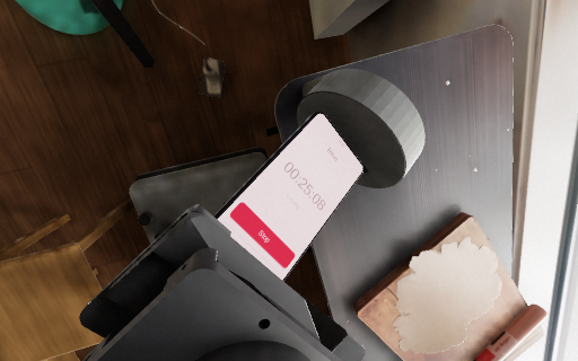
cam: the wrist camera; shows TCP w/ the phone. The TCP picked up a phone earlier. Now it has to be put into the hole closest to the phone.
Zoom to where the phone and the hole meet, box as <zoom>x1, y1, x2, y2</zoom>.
<zoom>210, 20, 450, 260</zoom>
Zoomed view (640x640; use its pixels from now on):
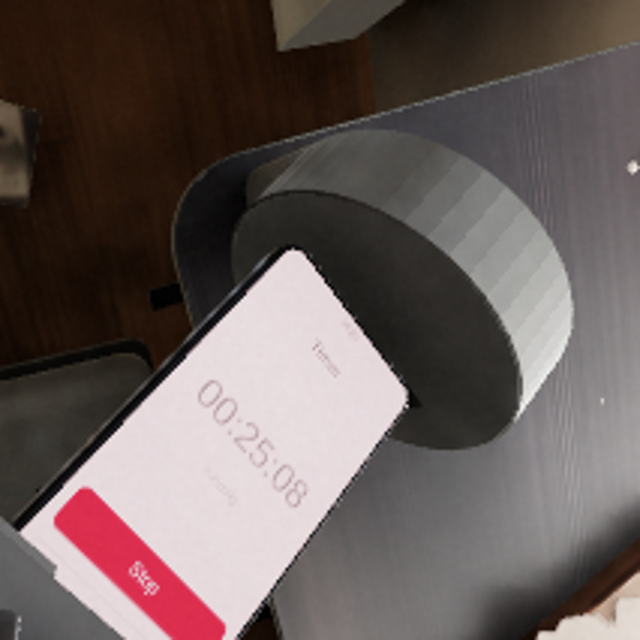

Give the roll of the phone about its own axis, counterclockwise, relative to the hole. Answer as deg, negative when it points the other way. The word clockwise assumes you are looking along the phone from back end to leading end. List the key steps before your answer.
Across its leading end, its midline runs from [294, 245] to [402, 389]
Matched to the hole, that would run from [295, 245] to [402, 390]
So it's rolled about 0°
Answer: 0

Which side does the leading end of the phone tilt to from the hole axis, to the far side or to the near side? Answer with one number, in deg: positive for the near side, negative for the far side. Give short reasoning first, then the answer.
If it were straight, the phone would be seen about 58° from end-on
It's seen about 53° from end-on
Its back end leans 58 - 53 = 5° to the near side, so its leading end points to the far side
Answer: -5

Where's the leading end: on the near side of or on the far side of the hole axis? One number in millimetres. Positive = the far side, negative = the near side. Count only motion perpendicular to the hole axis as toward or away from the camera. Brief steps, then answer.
Leading end at [350, 320], hole at [358, 336]
Gap along the axis ≈ 10.2 mm
Pushed straight in, it lands at [367, 302]
Its miss has a component of 31.7 px to the near side
Scale that way ≈ 1.51 px/mm
Offset = 31.7 / 1.51 = 21.0 mm
Answer: -21.0

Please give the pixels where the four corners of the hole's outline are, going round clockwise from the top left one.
[289, 261], [307, 253], [424, 407], [402, 408]

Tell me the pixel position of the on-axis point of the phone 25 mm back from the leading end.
[312, 367]

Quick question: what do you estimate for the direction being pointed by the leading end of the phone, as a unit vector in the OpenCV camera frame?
[0.61, -0.69, 0.38]

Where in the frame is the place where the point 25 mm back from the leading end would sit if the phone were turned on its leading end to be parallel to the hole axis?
[309, 368]
